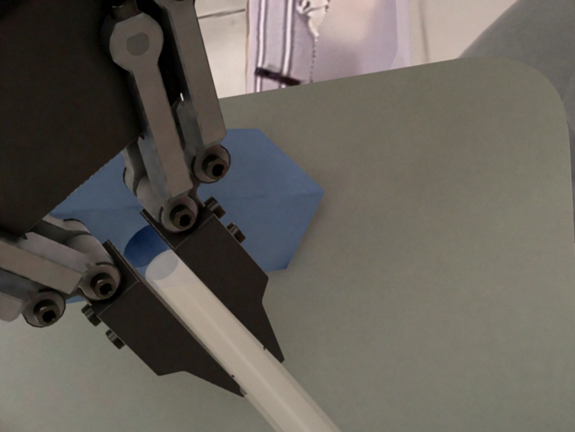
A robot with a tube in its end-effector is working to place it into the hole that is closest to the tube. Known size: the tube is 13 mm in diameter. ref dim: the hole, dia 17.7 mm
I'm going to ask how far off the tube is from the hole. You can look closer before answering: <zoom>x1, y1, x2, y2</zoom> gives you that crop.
<zoom>20, 110, 290, 380</zoom>
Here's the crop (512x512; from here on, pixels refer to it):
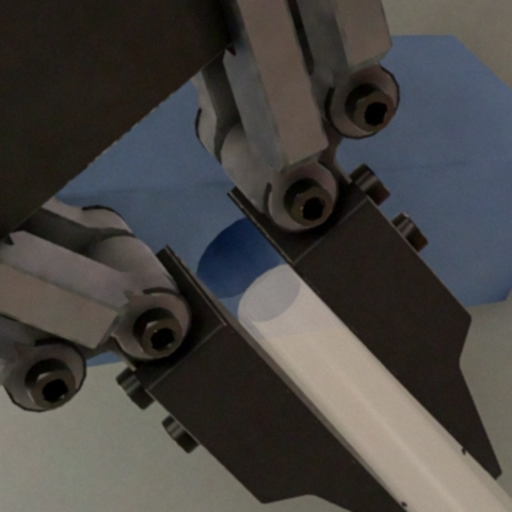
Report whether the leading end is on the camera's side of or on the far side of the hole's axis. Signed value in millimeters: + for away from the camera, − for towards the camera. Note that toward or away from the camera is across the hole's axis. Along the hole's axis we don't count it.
-7.2
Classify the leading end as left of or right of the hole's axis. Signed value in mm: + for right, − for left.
-0.6
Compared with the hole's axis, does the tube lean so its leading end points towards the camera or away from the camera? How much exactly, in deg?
Away, 1°
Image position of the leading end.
(273, 297)
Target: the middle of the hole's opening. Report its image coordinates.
(243, 256)
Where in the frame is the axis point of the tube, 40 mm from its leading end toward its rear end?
(423, 468)
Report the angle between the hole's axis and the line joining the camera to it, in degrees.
54°
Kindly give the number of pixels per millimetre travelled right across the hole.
6.2
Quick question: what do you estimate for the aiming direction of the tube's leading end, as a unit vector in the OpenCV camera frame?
[-0.60, -0.59, 0.54]
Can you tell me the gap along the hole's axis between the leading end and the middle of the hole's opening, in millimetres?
15.0 mm
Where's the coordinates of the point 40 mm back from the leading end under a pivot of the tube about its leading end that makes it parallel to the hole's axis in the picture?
(423, 471)
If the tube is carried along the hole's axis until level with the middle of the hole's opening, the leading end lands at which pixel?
(222, 238)
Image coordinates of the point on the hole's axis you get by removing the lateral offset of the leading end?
(293, 314)
